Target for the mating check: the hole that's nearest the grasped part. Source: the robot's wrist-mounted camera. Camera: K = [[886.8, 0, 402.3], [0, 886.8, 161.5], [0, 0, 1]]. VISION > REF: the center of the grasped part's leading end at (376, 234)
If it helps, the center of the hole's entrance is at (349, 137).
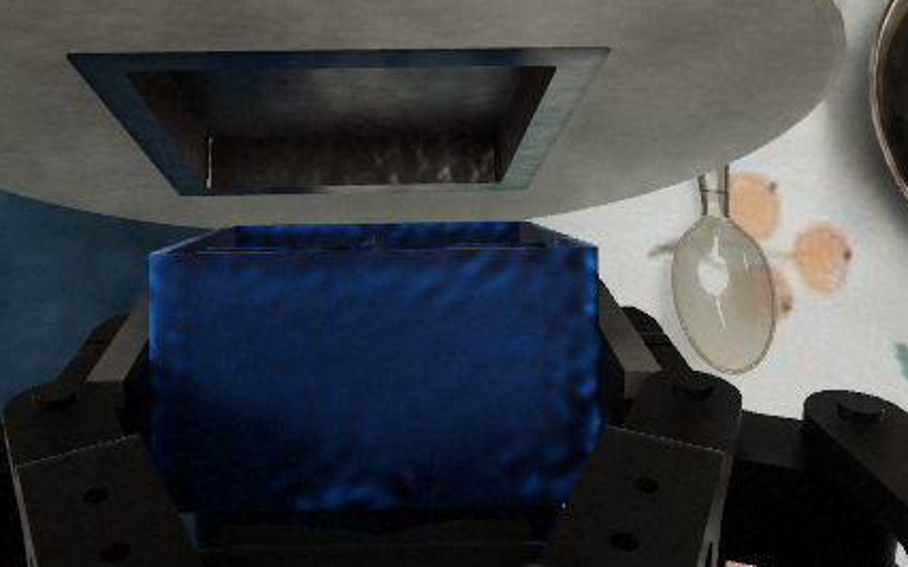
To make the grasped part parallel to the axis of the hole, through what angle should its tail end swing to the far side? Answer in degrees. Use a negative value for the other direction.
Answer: -17

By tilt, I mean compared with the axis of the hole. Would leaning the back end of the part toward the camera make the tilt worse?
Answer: No

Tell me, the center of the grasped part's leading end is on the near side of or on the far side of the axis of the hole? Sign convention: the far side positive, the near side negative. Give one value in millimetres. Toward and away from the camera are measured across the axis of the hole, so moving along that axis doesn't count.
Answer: -3

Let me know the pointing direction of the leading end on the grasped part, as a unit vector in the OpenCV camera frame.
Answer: [-0.02, -1.00, 0.01]

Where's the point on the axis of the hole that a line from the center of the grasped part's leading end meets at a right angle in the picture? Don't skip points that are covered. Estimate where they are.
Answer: (350, 238)

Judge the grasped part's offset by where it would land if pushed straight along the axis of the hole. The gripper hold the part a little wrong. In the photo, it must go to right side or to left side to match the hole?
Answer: Left side

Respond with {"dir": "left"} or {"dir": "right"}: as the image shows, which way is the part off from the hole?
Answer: {"dir": "right"}

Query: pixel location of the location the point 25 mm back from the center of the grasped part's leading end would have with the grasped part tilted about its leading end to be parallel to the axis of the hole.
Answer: (379, 381)

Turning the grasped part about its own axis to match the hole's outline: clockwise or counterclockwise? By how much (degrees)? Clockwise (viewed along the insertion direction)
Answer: 1° clockwise

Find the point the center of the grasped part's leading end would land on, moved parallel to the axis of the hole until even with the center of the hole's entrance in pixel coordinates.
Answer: (374, 131)

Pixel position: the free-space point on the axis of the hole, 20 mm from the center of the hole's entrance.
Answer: (350, 244)
